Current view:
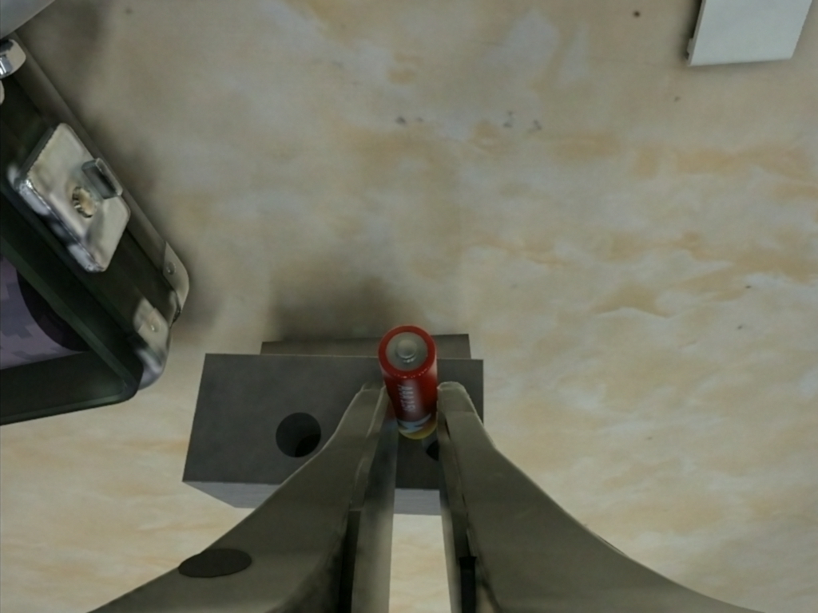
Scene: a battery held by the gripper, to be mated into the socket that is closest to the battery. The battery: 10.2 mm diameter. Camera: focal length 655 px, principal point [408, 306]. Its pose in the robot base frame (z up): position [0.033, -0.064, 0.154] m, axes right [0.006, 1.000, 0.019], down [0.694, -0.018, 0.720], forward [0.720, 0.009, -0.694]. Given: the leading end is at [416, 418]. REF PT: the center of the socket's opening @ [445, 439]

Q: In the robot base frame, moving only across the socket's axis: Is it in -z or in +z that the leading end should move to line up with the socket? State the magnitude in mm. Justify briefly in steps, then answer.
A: Move right ≈ 6.6 mm, along [-0.05, 1.00, 0.04]
Move down in the image ≈ 2.7 mm, along [0.33, -0.02, 0.95]
z: 6.6 × 0.04 + 2.7 × 0.95 = 2.8 mm
Answer: 2.8 mm +z
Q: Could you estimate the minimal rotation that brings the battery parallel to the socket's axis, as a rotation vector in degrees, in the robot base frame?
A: [0, 0, 0]
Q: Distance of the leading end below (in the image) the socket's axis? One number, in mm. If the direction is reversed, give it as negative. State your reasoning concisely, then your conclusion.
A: Leading end at [416, 418], socket at [445, 439]
Gap along the axis ≈ 9.7 mm
Pushed straight in, it lands at [418, 428]
Its miss has a component of 10.7 px up in the image
Scale that way ≈ 4.01 px/mm
Offset = 10.7 / 4.01 = 2.7 mm
Answer: -2.7
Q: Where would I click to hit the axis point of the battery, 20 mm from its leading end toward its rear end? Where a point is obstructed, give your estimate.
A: [412, 391]
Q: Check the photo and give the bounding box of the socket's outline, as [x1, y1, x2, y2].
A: [421, 416, 468, 462]
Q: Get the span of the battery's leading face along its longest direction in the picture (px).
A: 44
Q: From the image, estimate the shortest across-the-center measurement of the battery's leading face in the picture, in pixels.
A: 42
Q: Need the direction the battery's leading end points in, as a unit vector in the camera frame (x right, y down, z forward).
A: [0.05, 0.43, 0.90]
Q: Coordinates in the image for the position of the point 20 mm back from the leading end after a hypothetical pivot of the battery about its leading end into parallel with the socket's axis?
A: [412, 392]
